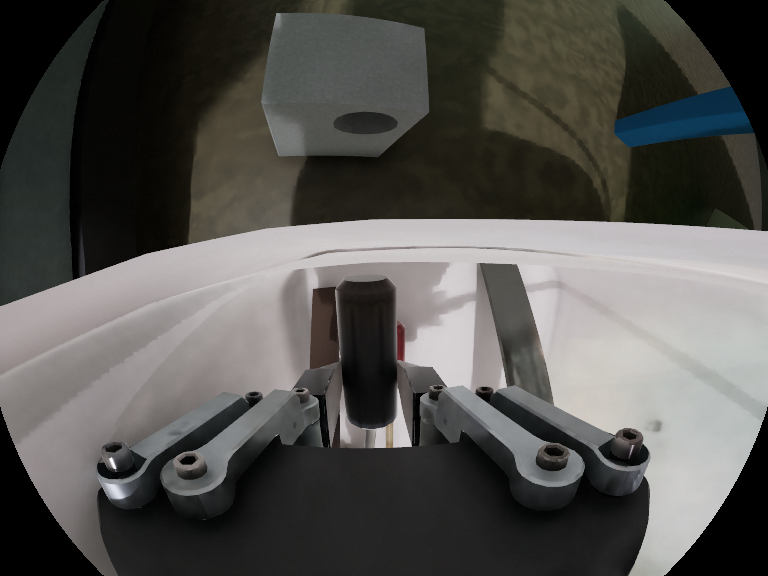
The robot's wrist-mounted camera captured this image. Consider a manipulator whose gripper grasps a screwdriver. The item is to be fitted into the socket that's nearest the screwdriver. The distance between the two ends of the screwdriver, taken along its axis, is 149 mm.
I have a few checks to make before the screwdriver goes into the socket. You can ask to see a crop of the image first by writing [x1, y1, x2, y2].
[140, 30, 580, 470]
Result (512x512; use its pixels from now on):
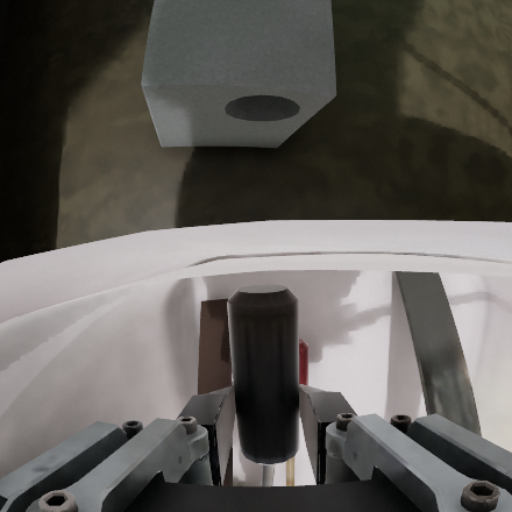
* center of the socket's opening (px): (262, 109)
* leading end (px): (262, 287)
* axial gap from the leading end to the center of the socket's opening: 69 mm
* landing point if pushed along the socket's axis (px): (262, 111)
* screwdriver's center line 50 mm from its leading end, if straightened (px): (265, 403)

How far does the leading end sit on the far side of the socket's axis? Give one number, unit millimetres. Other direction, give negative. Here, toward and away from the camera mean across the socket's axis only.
2

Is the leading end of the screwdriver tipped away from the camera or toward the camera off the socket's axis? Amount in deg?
away, 1 degree
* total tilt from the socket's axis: 1 degree
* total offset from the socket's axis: 2 mm
